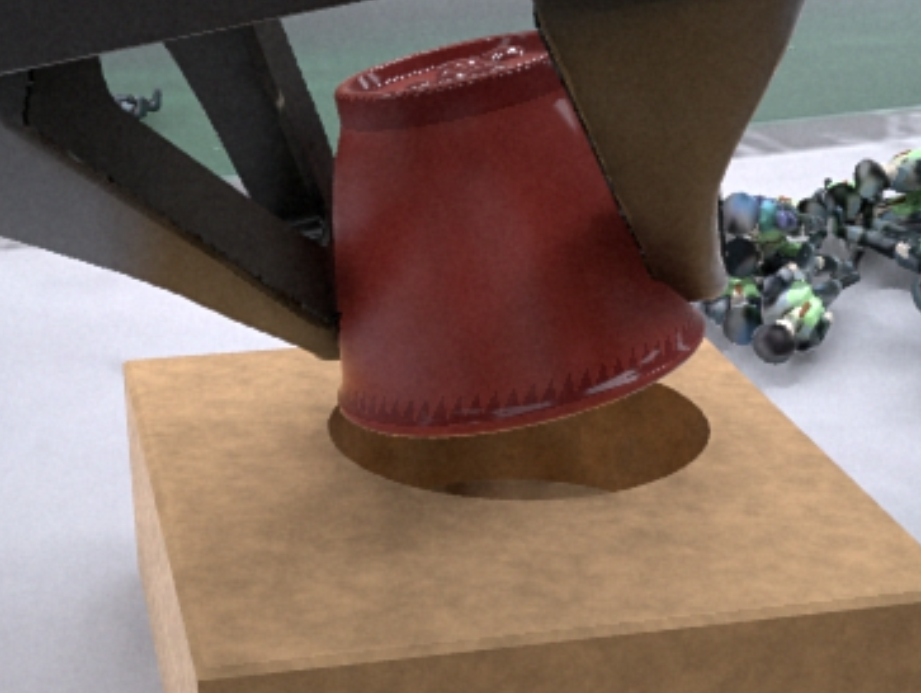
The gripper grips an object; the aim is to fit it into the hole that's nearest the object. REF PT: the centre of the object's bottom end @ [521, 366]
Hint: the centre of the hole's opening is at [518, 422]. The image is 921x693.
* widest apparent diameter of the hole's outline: 381 px
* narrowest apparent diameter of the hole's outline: 142 px
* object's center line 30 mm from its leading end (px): [459, 79]
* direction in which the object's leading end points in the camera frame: [0.21, 0.89, 0.39]
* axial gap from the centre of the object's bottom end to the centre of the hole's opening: 6.4 mm
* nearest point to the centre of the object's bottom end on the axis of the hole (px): [519, 365]
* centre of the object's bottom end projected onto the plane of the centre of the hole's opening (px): [520, 423]
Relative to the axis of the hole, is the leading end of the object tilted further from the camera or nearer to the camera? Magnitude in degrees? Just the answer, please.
nearer, 2°
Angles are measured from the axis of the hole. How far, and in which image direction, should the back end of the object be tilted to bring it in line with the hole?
13° to the right
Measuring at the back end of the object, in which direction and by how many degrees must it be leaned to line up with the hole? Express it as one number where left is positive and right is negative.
-13°
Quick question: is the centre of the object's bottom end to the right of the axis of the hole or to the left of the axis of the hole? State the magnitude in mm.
right, 0.2 mm
